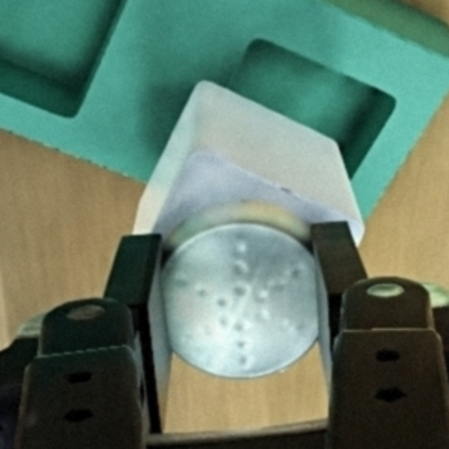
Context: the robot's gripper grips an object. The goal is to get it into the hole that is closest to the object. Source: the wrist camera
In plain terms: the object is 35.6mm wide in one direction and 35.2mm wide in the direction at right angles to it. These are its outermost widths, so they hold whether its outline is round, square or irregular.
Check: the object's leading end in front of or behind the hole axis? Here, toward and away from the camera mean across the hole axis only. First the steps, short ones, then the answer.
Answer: Leading end at [238, 175], hole at [292, 132]
Gap along the axis ≈ 15.1 mm
Pushed straight in, it lands at [237, 141]
Its miss has a component of 6.7 px away from the viewer
Scale that way ≈ 3.58 px/mm
Offset = 6.7 / 3.58 = 1.9 mm
Answer: behind
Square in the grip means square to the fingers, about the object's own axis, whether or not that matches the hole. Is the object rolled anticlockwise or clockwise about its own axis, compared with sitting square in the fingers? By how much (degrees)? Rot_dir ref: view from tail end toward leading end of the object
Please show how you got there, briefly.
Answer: Across its leading end, its midline runs from [166, 143] to [306, 206]
Square in the fingers, that would run from [160, 180] to [315, 169]
So it's rolled about 30° clockwise
Answer: clockwise, 30°
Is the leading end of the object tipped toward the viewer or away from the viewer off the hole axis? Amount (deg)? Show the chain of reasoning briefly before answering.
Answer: If it were straight, the object would be seen about 32° from end-on
It's seen about 20° from end-on
Its tail end leans 32 - 20 = 12° toward the viewer, so its leading end points away from the viewer
Answer: away, 12°
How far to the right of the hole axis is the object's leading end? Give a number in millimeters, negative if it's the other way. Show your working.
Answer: Leading end at [238, 175], hole at [292, 132]
Gap along the axis ≈ 15.1 mm
Pushed straight in, it lands at [237, 141]
Its miss has a component of 54.8 px to the left
Scale that way ≈ 4.14 px/mm
Offset = 54.8 / 4.14 = 13.2 mm
Answer: -13.2
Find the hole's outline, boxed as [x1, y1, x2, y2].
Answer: [186, 34, 401, 219]
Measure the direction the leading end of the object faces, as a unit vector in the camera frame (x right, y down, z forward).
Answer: [-0.07, -0.37, 0.93]
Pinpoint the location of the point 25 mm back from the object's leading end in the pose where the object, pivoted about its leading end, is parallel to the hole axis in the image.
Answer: [238, 238]
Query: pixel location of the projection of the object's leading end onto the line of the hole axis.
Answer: [295, 165]
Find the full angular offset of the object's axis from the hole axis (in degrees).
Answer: 13°
